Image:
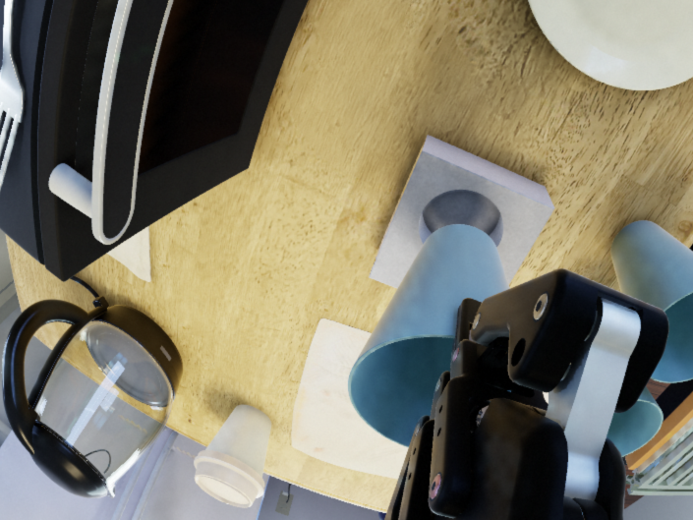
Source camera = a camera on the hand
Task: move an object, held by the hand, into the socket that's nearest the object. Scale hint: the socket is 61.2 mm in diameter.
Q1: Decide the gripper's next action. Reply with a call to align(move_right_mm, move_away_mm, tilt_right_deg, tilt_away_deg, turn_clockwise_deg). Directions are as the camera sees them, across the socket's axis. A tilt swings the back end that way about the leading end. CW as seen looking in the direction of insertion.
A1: align(0.3, -10.0, 3, -1, 0)

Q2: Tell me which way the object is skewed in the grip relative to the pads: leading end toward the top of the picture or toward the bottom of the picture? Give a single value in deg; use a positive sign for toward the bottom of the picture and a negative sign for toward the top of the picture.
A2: -7
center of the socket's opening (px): [461, 228]
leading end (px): [460, 257]
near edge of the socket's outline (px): [461, 189]
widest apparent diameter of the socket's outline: 85 px
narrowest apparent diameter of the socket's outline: 75 px
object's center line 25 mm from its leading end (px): [457, 277]
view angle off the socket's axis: 28°
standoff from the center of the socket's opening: 22.4 mm
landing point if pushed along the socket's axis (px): [460, 241]
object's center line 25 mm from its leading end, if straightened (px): [459, 277]
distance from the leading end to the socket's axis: 10.0 mm
